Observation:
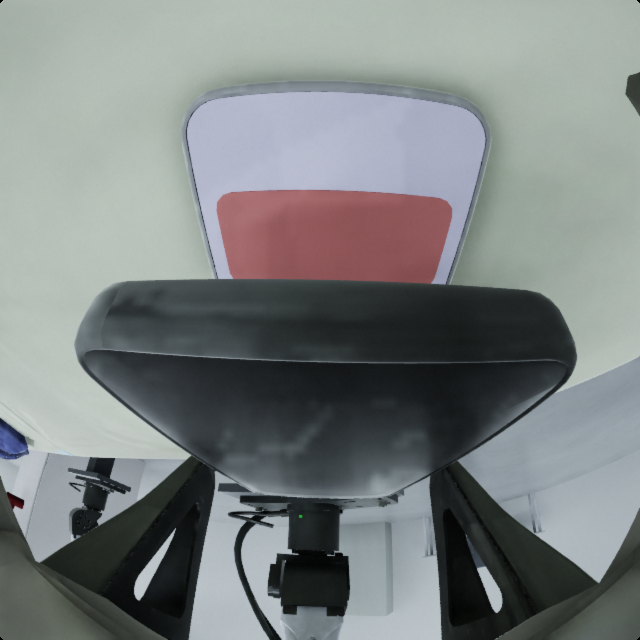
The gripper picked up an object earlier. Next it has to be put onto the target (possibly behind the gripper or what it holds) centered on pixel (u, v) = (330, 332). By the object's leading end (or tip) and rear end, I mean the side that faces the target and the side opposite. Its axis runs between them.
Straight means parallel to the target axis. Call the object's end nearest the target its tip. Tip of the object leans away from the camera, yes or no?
No
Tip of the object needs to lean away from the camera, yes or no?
Yes
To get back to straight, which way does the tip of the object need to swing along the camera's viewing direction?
Away from the camera
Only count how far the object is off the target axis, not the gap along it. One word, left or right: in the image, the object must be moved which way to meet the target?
right
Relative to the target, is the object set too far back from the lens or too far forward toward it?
Too far back from the lens, 15 mm.
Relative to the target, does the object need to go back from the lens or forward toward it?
Forward toward the lens, 15 mm.
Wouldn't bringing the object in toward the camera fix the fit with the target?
Yes
